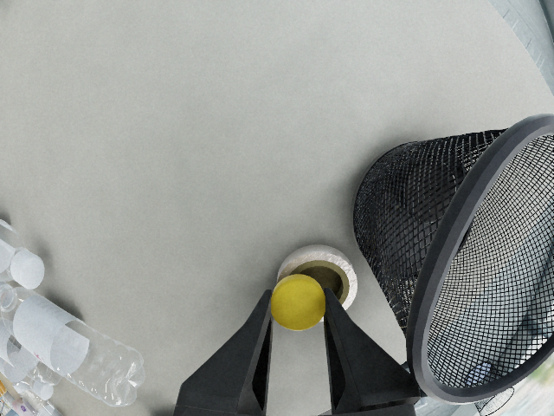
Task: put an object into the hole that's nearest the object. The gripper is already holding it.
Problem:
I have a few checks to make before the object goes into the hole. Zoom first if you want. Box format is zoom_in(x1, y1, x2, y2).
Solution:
zoom_in(230, 220, 390, 380)
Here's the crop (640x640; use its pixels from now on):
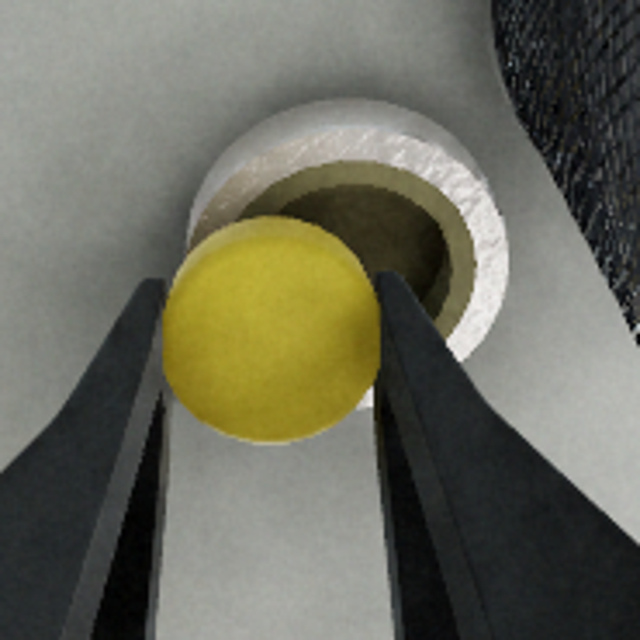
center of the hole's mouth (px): (348, 279)
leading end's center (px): (271, 318)
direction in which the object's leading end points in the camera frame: [0.07, 0.06, 1.00]
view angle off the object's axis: 17°
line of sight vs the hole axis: 30°
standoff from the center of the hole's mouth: 6 mm
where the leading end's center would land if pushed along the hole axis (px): (271, 295)
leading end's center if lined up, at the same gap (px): (351, 302)
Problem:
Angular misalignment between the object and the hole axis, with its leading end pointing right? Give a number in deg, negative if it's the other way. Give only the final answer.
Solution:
-1
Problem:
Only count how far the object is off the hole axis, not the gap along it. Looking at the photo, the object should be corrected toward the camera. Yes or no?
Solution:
Yes
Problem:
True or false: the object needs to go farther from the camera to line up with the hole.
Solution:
False
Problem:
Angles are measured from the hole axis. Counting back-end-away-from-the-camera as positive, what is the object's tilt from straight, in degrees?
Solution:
-15 degrees
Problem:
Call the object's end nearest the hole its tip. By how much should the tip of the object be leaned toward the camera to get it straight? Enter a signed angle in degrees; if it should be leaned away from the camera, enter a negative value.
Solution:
15°
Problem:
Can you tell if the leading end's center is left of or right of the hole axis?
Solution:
left
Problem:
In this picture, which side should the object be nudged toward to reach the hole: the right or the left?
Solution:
It should be nudged toward the right.
